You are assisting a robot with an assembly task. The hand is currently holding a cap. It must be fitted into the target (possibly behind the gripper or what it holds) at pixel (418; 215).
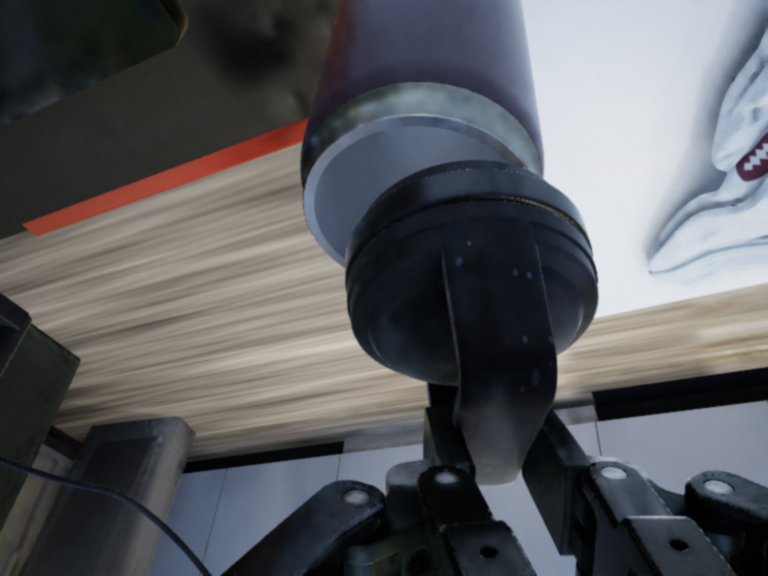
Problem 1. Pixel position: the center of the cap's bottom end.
[461, 241]
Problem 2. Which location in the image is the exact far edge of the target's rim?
[418, 284]
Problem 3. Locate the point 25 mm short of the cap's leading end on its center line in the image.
[470, 301]
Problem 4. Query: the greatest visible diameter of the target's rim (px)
211
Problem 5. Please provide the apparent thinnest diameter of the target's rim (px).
158
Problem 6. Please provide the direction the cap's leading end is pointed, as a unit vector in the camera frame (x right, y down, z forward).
[-0.03, -0.79, 0.62]
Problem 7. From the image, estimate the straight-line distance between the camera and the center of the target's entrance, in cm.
20.7 cm
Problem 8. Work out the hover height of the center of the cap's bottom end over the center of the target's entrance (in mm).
5.7
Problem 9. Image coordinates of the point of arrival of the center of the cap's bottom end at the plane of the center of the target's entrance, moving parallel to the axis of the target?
[461, 229]
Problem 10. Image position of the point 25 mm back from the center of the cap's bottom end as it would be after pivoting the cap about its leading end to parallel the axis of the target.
[461, 298]
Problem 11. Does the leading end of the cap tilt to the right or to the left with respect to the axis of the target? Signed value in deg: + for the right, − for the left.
-6
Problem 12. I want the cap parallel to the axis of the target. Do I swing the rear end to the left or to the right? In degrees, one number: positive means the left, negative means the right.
6
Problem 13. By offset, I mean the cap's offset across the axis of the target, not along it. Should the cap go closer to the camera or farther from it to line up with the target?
Closer
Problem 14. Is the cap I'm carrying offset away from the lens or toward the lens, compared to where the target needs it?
It's offset away from the lens.
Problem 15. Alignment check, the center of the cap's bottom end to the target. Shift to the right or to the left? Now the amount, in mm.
14.7 mm left
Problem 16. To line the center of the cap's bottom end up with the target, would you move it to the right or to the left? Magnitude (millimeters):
14.7 mm left
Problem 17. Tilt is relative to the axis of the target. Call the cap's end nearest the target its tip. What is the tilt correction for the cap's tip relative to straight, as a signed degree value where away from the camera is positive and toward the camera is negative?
+3°
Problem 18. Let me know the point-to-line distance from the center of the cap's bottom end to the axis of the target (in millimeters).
15.9
